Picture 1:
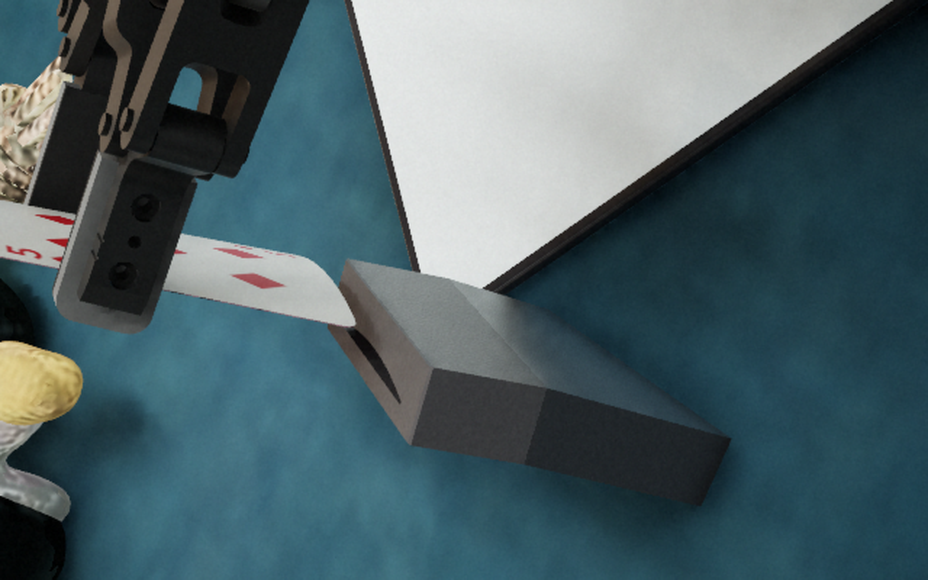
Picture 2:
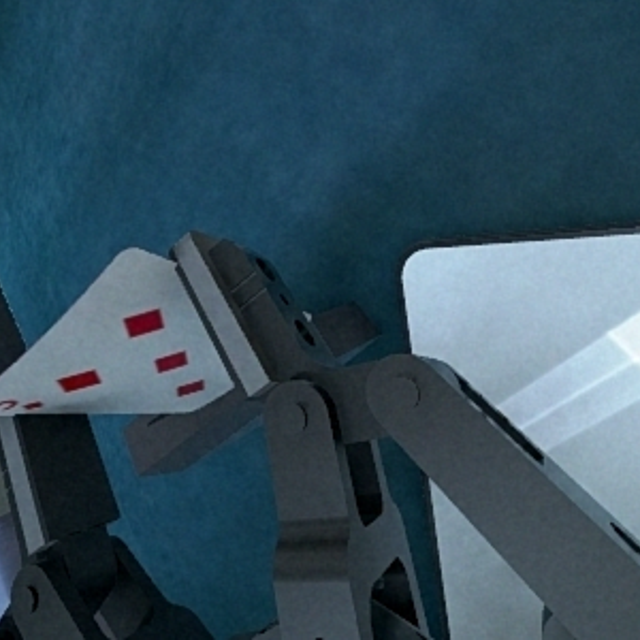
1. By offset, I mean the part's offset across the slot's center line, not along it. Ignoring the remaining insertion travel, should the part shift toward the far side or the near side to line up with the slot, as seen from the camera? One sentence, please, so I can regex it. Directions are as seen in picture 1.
It should shift toward the near side.
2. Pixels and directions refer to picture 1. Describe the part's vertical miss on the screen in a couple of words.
Too far up
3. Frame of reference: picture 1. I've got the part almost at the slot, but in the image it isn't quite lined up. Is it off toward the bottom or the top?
top
